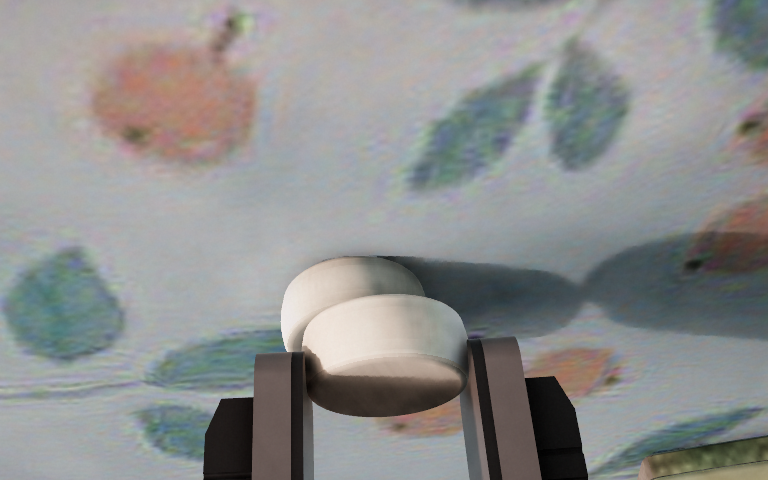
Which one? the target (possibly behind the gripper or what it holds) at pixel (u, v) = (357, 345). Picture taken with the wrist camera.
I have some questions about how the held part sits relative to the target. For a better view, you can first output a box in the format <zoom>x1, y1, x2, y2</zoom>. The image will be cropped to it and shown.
<zoom>250, 90, 640, 480</zoom>
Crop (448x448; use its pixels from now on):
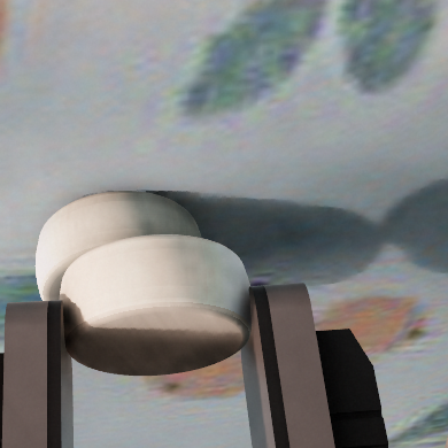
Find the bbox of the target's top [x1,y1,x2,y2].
[40, 246, 205, 334]
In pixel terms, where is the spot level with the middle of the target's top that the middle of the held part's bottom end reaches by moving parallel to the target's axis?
(149,239)
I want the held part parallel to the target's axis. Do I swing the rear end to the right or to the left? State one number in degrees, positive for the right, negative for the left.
1
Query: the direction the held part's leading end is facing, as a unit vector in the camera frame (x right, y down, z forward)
[-0.07, -0.86, 0.51]
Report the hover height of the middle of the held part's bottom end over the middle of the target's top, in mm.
5 mm
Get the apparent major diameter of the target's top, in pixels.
166 px
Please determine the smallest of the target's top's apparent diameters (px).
87 px
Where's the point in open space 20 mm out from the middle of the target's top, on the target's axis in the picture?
(133,422)
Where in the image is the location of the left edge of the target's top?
(39,300)
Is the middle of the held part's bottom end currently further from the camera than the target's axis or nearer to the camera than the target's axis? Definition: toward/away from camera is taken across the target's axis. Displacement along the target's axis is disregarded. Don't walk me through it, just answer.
nearer
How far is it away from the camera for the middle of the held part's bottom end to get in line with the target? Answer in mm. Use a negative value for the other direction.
13
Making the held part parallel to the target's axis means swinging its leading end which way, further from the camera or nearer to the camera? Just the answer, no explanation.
further
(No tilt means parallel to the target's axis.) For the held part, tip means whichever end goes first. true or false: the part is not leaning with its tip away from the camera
true
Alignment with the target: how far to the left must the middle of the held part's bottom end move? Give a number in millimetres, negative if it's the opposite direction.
4
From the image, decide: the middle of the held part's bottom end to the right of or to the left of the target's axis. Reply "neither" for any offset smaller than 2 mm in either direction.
right
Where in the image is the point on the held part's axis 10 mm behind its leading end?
(158,345)
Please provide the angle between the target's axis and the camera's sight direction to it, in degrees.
59 degrees
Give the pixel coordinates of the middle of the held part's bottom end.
(153,273)
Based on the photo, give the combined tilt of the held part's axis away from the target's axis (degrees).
7 degrees
